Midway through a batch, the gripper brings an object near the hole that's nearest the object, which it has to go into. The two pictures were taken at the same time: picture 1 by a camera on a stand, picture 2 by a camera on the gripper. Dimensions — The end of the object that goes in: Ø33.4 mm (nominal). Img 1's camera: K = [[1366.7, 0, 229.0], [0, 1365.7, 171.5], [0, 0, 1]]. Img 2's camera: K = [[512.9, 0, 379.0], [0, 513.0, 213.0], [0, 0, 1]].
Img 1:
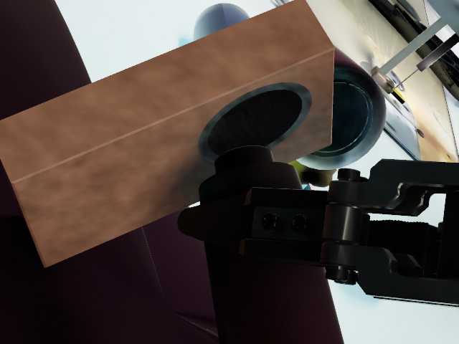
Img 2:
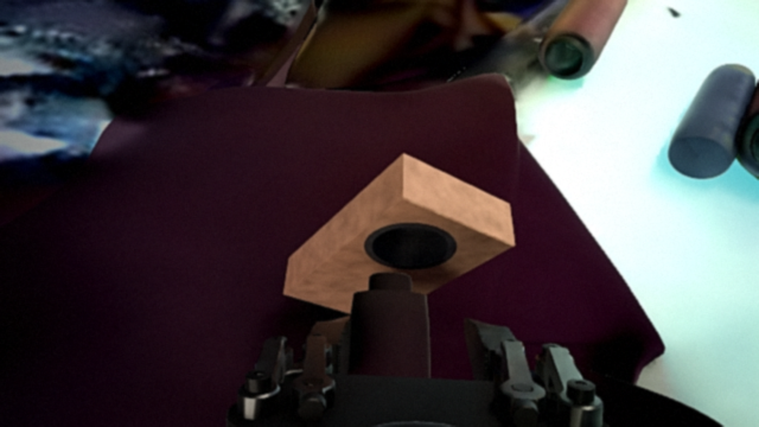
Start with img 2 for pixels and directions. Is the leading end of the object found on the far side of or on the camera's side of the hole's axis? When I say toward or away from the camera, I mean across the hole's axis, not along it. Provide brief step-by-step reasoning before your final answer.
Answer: Img 2: leading end at [390, 275], hole at [410, 248]
Img 1: leading end at [242, 155], hole at [255, 124]
Let g be the gap along the axis, d the offset away from img 2's camera, and s the offset to the right in img 2
s ≈ -8.6 mm
In img 2 it looks 12.2 mm out along the axis: 0.86 g + 0.51 d + 0.01 s = 12.2
In img 1 it looks -8.6 mm across the axis (right is positive): -0.93 d + 0.38 s = -8.6
Solving: g = 10.9 mm, d = 5.7 mm
=> Far side
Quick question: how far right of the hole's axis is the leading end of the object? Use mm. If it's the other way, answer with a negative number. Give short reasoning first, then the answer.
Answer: Leading end at [390, 275], hole at [410, 248]
Gap along the axis ≈ 10.9 mm
Pushed straight in, it lands at [391, 254]
Its miss has a component of 19.1 px left
Scale that way ≈ 2.21 px/mm
Offset = 19.1 / 2.21 = 8.6 mm
=> -8.6
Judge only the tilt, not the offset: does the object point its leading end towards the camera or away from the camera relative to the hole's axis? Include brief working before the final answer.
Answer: If it were straight, the object would be seen about 63° from end-on
It's seen about 80° from end-on
Its rear end leans 80 - 63 = 17° away from the camera, so its leading end points towards the camera
=> Towards
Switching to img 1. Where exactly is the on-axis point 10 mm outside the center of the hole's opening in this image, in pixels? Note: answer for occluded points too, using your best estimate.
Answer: [268, 147]
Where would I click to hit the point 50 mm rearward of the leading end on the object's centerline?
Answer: [273, 304]
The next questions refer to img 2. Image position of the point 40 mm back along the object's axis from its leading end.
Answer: [388, 369]
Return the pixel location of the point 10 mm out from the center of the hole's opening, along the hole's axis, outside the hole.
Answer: [410, 267]
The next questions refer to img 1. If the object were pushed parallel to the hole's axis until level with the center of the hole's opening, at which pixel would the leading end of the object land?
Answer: [228, 129]
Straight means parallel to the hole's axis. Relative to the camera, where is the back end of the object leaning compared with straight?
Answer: Away from the camera
